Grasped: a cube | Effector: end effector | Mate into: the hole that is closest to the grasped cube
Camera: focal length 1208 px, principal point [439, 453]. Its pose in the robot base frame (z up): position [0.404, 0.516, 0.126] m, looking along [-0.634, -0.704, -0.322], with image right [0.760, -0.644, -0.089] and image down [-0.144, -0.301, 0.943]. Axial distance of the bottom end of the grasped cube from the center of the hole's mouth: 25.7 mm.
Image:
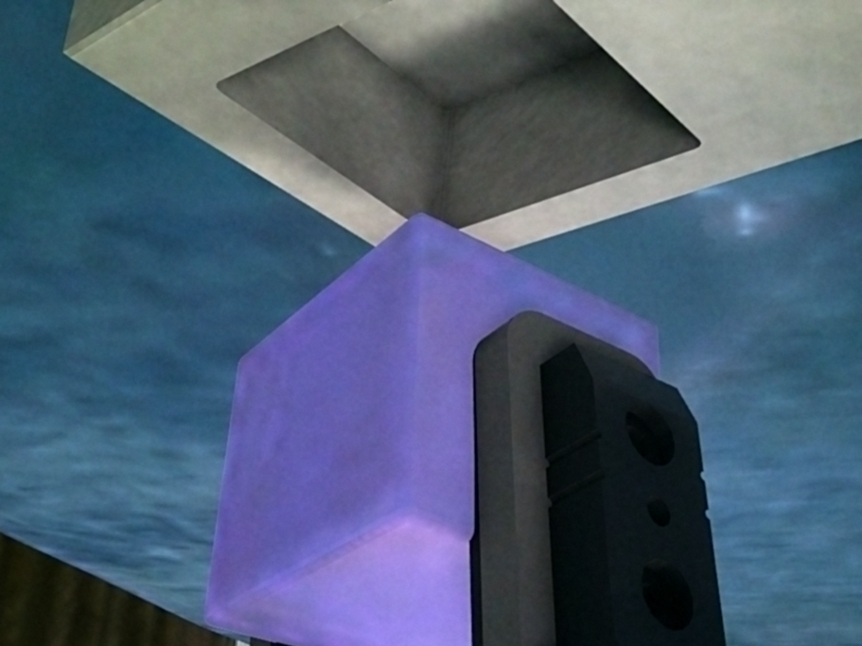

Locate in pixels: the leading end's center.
[441, 342]
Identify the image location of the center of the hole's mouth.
[457, 116]
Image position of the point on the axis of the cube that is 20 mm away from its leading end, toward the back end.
[439, 489]
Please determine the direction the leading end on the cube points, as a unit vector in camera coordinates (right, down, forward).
[0.01, -0.88, 0.48]
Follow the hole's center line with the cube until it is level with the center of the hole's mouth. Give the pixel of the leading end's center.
[459, 158]
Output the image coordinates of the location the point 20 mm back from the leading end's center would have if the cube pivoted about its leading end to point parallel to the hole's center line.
[426, 500]
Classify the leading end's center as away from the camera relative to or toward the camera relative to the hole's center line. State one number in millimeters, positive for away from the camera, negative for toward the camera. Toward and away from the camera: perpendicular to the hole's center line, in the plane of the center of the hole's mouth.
9
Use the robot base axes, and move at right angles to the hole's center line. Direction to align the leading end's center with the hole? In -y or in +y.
+y
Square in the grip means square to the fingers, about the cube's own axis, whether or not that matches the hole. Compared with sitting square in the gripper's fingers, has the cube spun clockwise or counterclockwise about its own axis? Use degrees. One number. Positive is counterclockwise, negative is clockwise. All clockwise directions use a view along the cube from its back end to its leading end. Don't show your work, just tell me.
1
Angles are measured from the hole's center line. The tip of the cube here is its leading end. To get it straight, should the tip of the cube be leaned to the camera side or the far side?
Lean it 10° to the camera side.
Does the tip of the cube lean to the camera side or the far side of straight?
It leans to the far side, by 10°.
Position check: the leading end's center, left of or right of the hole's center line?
Right
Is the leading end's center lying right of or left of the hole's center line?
Right
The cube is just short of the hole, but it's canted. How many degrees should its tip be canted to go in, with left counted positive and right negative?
-4°
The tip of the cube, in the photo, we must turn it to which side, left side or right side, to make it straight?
right
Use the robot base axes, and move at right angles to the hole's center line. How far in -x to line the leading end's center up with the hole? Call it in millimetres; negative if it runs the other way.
-6
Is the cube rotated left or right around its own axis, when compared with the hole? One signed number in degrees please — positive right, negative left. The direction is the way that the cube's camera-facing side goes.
-14
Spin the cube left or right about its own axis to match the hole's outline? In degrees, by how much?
Right, 14°
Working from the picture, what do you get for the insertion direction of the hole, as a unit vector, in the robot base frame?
[0.00, 0.00, -1.00]
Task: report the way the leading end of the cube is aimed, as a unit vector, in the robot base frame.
[-0.17, -0.08, -0.98]
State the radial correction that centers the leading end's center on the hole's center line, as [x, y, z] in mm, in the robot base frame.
[5.6, 7.1, 0.0]
